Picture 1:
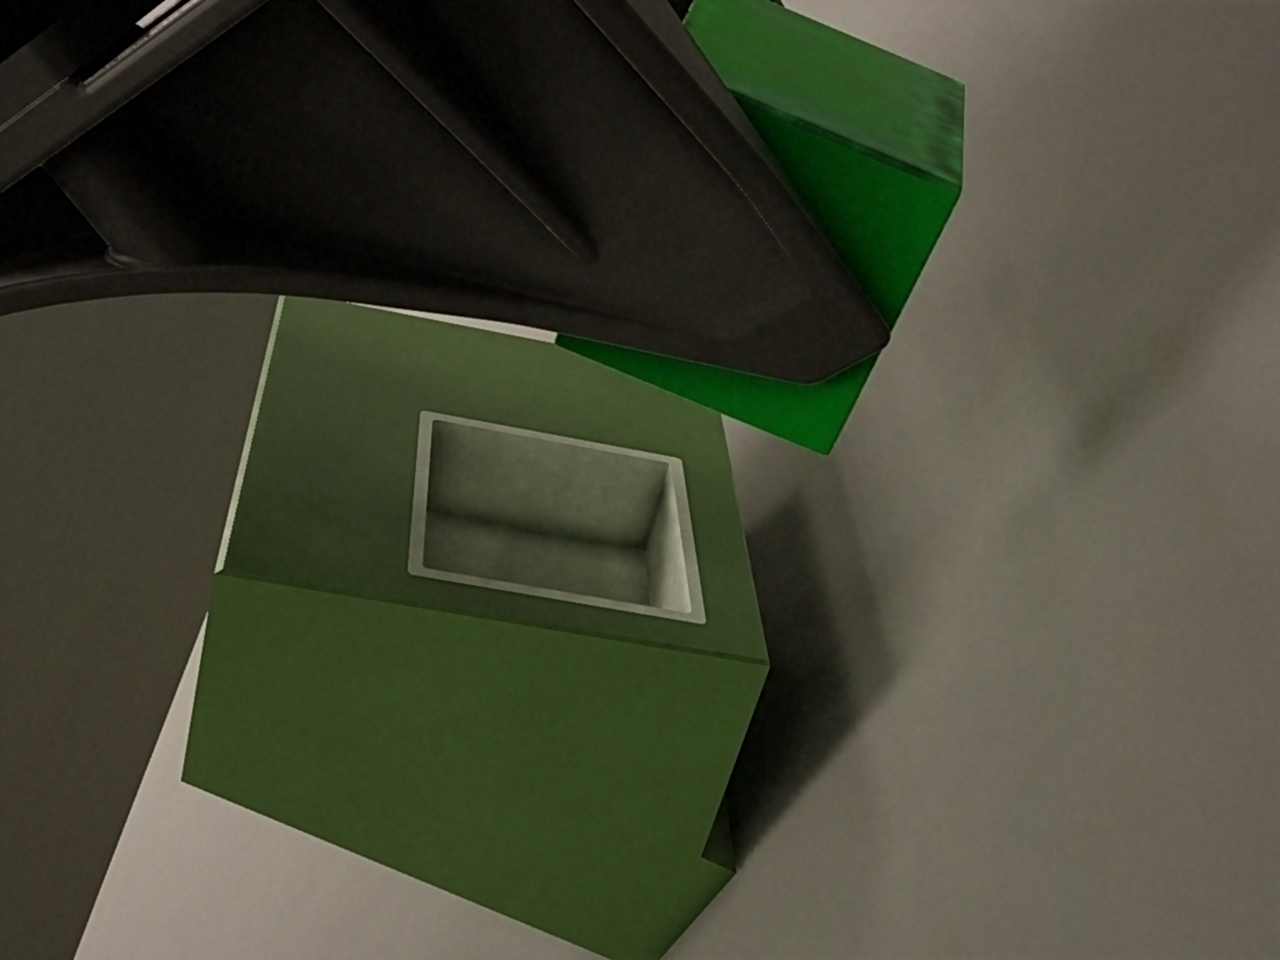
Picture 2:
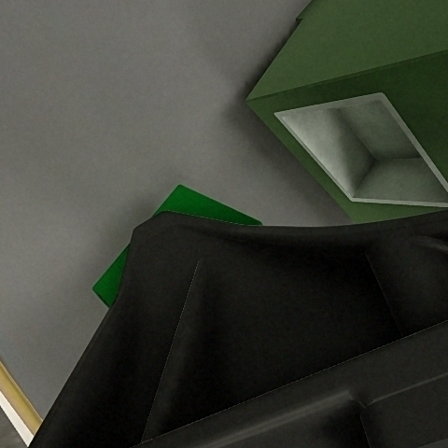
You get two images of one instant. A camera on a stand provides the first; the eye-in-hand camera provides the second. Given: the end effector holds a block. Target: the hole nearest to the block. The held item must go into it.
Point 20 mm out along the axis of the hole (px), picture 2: (329, 213)
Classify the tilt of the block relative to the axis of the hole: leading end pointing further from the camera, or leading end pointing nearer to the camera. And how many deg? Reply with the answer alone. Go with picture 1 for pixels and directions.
Further, 1°
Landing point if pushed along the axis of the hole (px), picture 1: (641, 558)
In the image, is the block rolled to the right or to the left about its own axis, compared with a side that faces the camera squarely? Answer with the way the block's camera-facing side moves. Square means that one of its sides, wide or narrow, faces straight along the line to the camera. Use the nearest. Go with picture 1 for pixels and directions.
Right
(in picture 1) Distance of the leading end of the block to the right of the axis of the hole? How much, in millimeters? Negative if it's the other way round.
13.9
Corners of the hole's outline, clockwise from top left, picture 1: (432, 418), (670, 463), (691, 613), (422, 567)
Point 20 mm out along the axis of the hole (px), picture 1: (587, 395)
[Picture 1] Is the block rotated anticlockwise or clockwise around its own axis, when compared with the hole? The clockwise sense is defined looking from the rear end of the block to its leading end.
Clockwise
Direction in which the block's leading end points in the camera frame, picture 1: [-0.35, 0.78, 0.52]
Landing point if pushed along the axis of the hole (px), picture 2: (317, 141)
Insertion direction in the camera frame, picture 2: [0.55, -0.81, 0.20]
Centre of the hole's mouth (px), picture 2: (363, 158)
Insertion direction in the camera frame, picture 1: [-0.25, 0.83, 0.50]
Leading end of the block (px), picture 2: (252, 240)
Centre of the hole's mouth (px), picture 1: (555, 511)
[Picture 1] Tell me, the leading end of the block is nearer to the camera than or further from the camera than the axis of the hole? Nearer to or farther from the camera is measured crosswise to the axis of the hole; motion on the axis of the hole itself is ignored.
Nearer
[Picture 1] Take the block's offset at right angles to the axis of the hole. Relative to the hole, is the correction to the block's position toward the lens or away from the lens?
Away from the lens
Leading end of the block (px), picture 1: (710, 336)
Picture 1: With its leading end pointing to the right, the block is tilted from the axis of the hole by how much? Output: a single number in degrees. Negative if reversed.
-6
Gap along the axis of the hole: 37.0 mm
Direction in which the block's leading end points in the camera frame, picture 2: [0.62, -0.77, 0.13]
